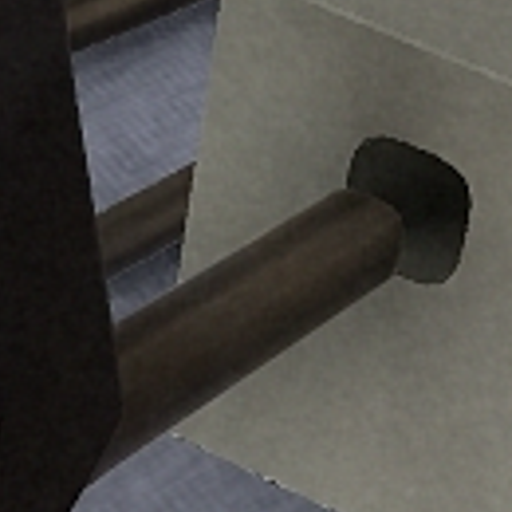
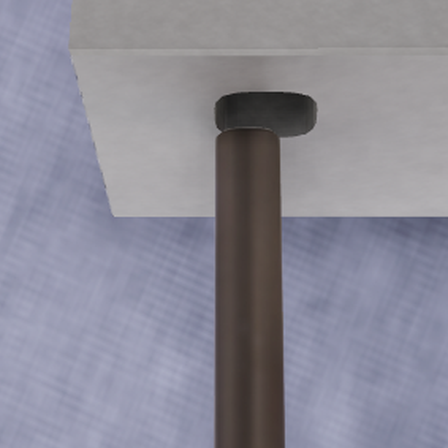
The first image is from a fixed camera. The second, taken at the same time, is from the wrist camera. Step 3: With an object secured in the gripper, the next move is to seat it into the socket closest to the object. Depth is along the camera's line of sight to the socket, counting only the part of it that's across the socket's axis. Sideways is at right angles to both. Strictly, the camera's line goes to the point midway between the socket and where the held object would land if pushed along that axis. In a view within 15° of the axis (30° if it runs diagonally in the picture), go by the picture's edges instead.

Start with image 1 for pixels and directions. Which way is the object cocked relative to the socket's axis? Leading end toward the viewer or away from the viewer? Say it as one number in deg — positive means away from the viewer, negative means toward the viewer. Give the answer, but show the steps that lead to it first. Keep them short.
If it were straight, the object would be seen about 36° from end-on
It's seen about 39° from end-on
Its rear end leans 39 - 36 = 3° away from the viewer, so its leading end points toward the viewer
Answer: -3
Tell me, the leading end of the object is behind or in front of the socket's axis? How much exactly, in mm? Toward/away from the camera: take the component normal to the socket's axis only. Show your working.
Image 1: leading end at (369, 230), socket at (405, 211)
Image 2: leading end at (247, 136), socket at (265, 115)
Let g be the gap along the axis, d the offset away from image 1's camera, and s the offset downward in image 1
s ≈ 0.1 mm
In image 1 it looks 2.9 mm out along the axis: 0.58 g + 0.82 d = 2.9
In image 2 it looks 2.0 mm out along the axis: 0.9 g + 0.32 d + 0.31 s = 2.0
Solving: g = 1.2 mm, d = 2.7 mm
Answer: Behind, 2.7 mm
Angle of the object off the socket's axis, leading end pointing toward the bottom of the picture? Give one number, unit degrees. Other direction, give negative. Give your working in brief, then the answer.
Leading end at (369, 230)
20 mm back along its center line: (196, 341)
If it were straight, that would be at (198, 319)
The difference has a component of 18.9 px toward the bottom of the picture
At about 16.25 px/mm, that's 18.9 / 16.25 = 1.2 mm
Its rear end leans asin(1.2 / 20) = 3° that way, so its leading end points toward the top of the picture
Answer: -3
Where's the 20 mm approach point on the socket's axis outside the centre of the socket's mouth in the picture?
(239, 297)
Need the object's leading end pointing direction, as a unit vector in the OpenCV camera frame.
[0.37, -0.41, 0.83]
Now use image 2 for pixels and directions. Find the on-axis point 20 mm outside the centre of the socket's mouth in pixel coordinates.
(267, 318)
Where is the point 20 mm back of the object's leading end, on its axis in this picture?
(248, 343)
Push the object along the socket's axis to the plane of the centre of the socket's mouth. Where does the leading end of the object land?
(247, 124)
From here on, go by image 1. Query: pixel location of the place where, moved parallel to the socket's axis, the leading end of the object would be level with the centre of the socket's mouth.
(379, 225)
